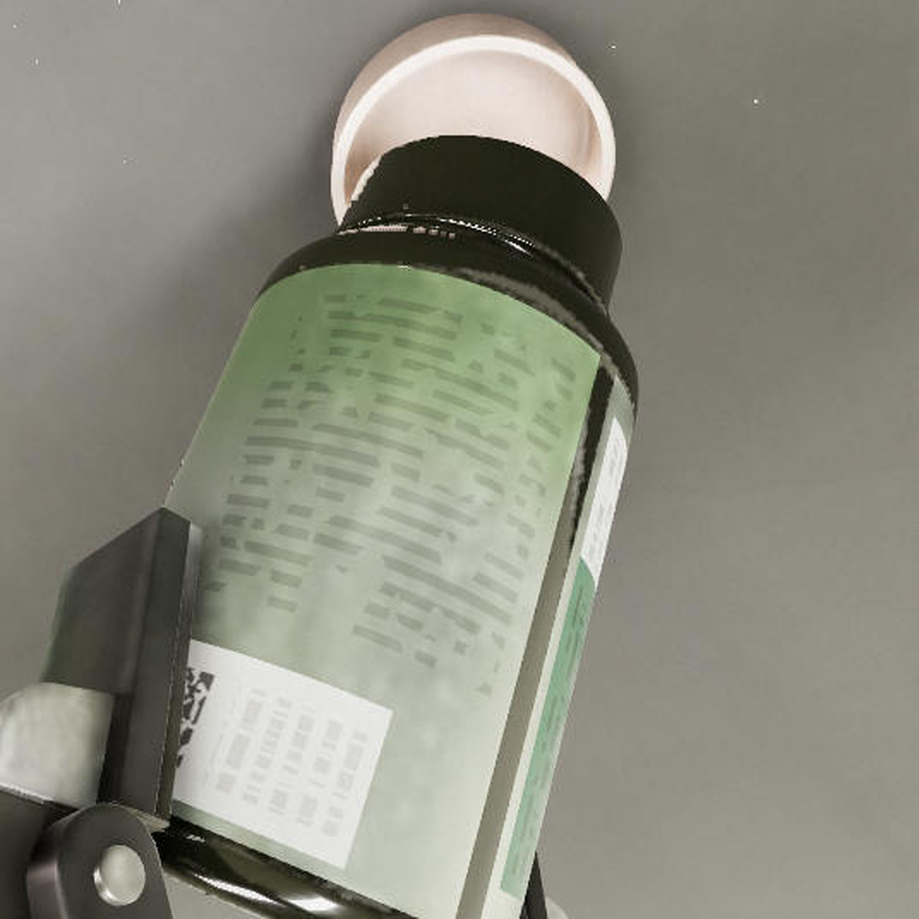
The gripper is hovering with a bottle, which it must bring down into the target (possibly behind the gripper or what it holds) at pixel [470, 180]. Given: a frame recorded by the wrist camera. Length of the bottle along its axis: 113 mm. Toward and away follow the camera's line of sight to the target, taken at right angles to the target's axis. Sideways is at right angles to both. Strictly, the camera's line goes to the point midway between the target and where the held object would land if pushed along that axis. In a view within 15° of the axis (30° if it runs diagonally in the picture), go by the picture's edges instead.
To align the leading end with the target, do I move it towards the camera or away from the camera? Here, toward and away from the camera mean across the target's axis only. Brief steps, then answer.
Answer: Leading end at [481, 235], target at [470, 180]
Gap along the axis ≈ 18.7 mm
Pushed straight in, it lands at [468, 190]
Its miss has a component of 9.2 px away from the camera
Scale that way ≈ 4.75 px/mm
Offset = 9.2 / 4.75 = 1.9 mm
So: towards
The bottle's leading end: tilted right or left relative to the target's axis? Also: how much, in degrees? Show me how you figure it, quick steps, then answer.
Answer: Leading end at [481, 235]
50 mm back along its center line: [397, 479]
If it were straight, that would be at [529, 403]
The difference has a component of 155.4 px left
At about 6.95 px/mm, that's 155.4 / 6.95 = 22.4 mm
Its back end leans asin(22.4 / 50) = 27° that way, so its leading end points right
So: right, 27°
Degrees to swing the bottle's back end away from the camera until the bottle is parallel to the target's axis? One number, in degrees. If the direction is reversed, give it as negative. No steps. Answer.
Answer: -18
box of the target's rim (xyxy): [345, 51, 602, 291]
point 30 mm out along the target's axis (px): [492, 254]
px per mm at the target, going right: 5.4
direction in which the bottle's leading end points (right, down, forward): [0.36, -0.85, 0.39]
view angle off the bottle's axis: 51°
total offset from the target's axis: 2.1 mm
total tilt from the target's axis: 31°
